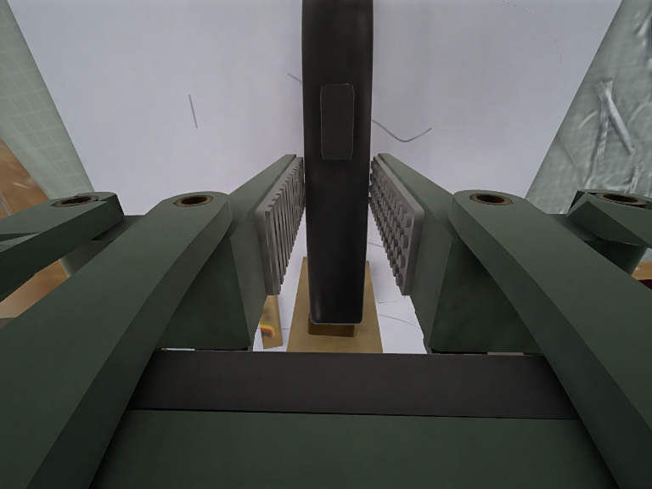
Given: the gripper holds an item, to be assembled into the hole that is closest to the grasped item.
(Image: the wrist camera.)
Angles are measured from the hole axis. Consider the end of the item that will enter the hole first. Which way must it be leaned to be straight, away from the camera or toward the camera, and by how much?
Away from the camera, 7°

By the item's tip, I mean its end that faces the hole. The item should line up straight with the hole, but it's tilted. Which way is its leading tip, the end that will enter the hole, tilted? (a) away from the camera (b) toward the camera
b

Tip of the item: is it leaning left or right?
Right.

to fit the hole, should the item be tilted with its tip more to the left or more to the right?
left

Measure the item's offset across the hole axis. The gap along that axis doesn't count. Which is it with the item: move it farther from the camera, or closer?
Move it farther from the camera, 1.5 mm.

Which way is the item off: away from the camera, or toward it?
toward

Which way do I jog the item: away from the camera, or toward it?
away

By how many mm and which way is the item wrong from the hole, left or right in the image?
1.9 mm right
